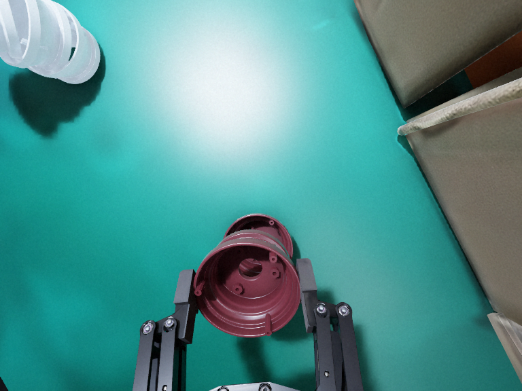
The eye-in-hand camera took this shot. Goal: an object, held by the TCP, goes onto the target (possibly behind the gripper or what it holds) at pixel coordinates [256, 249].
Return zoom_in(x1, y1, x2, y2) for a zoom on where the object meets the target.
zoom_in(180, 190, 350, 360)
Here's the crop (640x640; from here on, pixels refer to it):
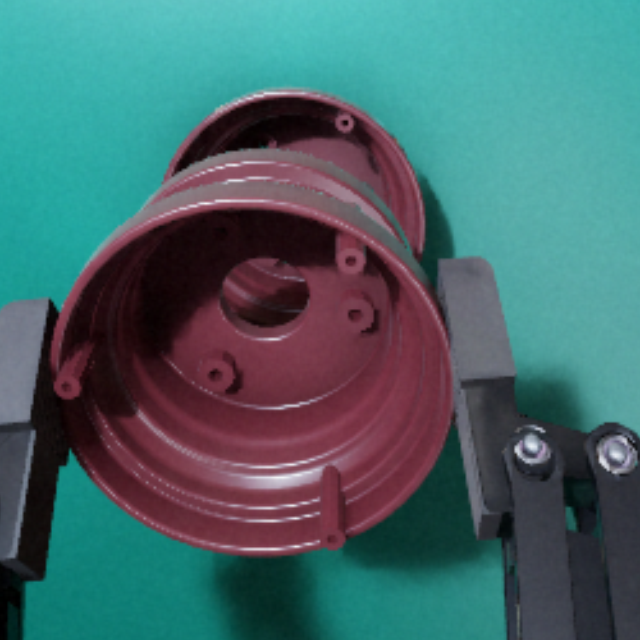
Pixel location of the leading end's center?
(266, 287)
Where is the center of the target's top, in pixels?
(289, 224)
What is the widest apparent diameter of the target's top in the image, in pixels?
272
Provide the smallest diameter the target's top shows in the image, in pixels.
263
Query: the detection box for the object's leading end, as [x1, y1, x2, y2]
[119, 147, 416, 417]
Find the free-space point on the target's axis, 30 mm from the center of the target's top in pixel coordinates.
(274, 274)
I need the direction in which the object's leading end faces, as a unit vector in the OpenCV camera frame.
[0.04, -0.23, 0.97]
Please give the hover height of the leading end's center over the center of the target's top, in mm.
37.1
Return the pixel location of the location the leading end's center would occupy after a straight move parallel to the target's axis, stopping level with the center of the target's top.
(286, 223)
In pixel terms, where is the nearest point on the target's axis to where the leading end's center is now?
(270, 289)
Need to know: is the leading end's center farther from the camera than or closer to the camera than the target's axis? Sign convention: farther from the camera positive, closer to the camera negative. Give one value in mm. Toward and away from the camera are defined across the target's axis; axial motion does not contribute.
0.0
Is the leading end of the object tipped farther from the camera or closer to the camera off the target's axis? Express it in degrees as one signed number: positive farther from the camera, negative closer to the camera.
-8
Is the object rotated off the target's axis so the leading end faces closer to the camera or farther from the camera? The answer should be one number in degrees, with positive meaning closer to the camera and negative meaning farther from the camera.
8
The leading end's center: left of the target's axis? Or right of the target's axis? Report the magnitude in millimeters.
0.6 mm left
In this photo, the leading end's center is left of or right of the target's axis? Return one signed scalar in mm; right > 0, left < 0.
-0.6
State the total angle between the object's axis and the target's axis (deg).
9
